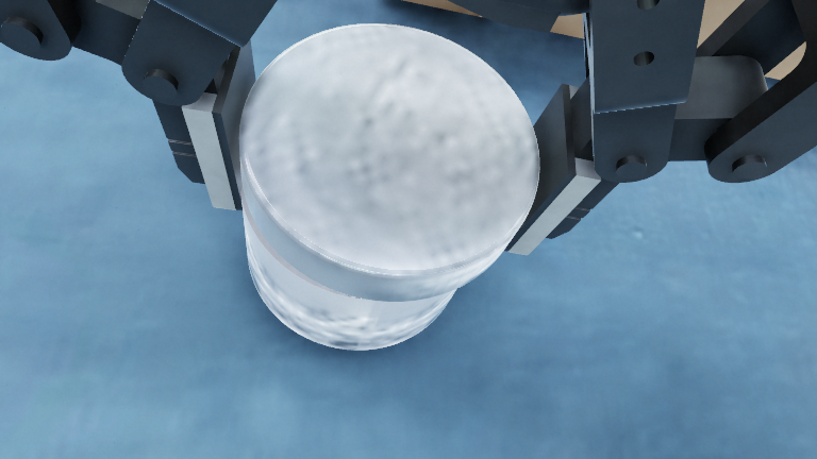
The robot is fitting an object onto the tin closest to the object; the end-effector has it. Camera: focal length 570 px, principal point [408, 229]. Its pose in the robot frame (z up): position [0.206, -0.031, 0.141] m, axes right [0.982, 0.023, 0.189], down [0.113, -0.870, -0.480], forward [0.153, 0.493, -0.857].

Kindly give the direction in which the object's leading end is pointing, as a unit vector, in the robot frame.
[0.01, 0.06, -1.00]
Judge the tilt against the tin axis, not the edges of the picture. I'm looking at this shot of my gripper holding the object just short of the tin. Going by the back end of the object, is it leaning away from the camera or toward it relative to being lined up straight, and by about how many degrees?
Toward the camera, 3°
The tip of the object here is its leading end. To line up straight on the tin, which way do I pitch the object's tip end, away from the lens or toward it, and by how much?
Toward the lens, 3°
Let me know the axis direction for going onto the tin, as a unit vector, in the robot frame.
[0.00, 0.00, -1.00]
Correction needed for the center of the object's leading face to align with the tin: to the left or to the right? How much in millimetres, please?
left, 2 mm
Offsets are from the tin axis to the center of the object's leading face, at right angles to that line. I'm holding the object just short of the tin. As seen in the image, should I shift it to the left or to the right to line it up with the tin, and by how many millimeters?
To the left, 2 mm
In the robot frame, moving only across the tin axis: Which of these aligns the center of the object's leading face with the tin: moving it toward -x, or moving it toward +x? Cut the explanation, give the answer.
-x
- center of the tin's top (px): [373, 179]
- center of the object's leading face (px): [387, 167]
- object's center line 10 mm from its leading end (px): [395, 141]
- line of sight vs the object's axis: 33°
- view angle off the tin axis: 35°
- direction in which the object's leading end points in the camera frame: [-0.18, 0.43, 0.88]
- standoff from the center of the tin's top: 6 mm
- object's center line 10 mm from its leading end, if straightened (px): [395, 139]
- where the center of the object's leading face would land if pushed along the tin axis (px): [383, 182]
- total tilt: 3°
